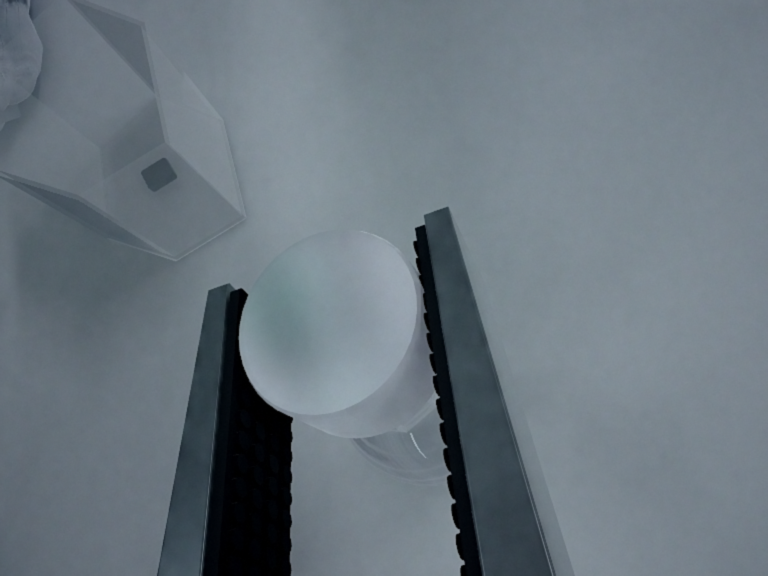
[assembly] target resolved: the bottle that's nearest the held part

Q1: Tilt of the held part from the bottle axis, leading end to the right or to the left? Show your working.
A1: Leading end at (366, 350)
10 mm back along its center line: (344, 333)
If it were straight, that would be at (355, 341)
The difference has a component of 11.2 px to the left
At about 5.64 px/mm, that's 11.2 / 5.64 = 2.0 mm
Its tail end leans asin(2.0 / 10) = 12° that way, so its leading end points to the right
Answer: Right
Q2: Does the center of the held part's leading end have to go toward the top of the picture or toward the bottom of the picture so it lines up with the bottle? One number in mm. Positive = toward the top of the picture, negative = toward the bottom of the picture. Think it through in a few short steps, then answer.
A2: Leading end at (366, 350), bottle at (380, 375)
Gap along the axis ≈ 42.0 mm
Pushed straight on, it lands at (398, 378)
Its miss has a component of 3.3 px toward the bottom of the picture
Scale that way ≈ 4.08 px/mm
Offset = 3.3 / 4.08 = 0.8 mm
Answer: 0.8
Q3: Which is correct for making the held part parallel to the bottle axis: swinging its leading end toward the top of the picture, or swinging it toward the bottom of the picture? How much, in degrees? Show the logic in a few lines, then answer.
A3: Leading end at (366, 350)
10 mm back along its center line: (344, 333)
If it were straight, that would be at (355, 341)
The difference has a component of 8.6 px toward the top of the picture
At about 5.68 px/mm, that's 8.6 / 5.68 = 1.5 mm
Its tail end leans asin(1.5 / 10) = 9° that way, so its leading end points toward the bottom of the picture
Answer: 9° up
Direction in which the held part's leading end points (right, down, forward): [0.35, 0.38, 0.86]
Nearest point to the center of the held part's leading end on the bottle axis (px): (343, 347)
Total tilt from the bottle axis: 14°
